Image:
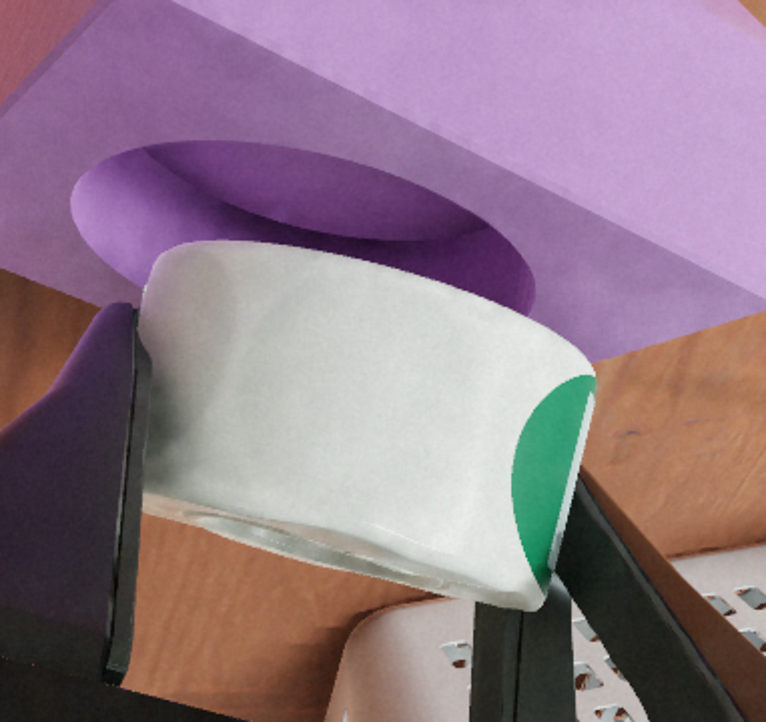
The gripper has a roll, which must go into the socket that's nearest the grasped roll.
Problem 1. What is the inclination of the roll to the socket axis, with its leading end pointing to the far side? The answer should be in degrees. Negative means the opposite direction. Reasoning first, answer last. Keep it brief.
If it were straight, the roll would be seen about 68° from end-on
It's seen about 77° from end-on
Its rear end leans 77 - 68 = 9° to the far side, so its leading end points to the near side
Answer: -9
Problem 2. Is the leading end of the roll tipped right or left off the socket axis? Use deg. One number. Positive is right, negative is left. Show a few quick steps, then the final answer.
Leading end at (374, 321)
20 mm back along its center line: (330, 484)
If it were straight, that would be at (341, 481)
The difference has a component of 10.3 px left
At about 8.72 px/mm, that's 10.3 / 8.72 = 1.2 mm
Its rear end leans asin(1.2 / 20) = 3° that way, so its leading end points right
Answer: 3
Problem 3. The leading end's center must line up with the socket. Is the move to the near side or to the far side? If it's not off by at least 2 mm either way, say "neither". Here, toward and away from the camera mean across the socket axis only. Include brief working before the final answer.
Leading end at (374, 321), socket at (301, 261)
Gap along the axis ≈ 4.4 mm
Pushed straight in, it lands at (381, 288)
Its miss has a component of 9.2 px to the far side
Scale that way ≈ 3.38 px/mm
Offset = 9.2 / 3.38 = 2.7 mm
Answer: Near side
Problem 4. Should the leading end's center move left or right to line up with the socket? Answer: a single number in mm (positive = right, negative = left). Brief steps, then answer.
Leading end at (374, 321), socket at (301, 261)
Gap along the axis ≈ 4.4 mm
Pushed straight in, it lands at (381, 288)
Its miss has a component of 83.8 px right
Scale that way ≈ 8.44 px/mm
Offset = 83.8 / 8.44 = 9.9 mm
Answer: -9.9
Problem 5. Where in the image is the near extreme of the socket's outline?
(317, 151)
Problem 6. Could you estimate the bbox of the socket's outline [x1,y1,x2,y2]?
[71, 140, 535, 354]
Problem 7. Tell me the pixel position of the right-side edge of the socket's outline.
(531, 310)
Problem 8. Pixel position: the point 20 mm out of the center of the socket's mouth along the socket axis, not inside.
(265, 420)
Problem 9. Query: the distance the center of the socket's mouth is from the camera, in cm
17.5 cm
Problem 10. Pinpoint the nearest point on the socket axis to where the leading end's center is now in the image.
(293, 295)
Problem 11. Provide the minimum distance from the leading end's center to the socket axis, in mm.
10.3
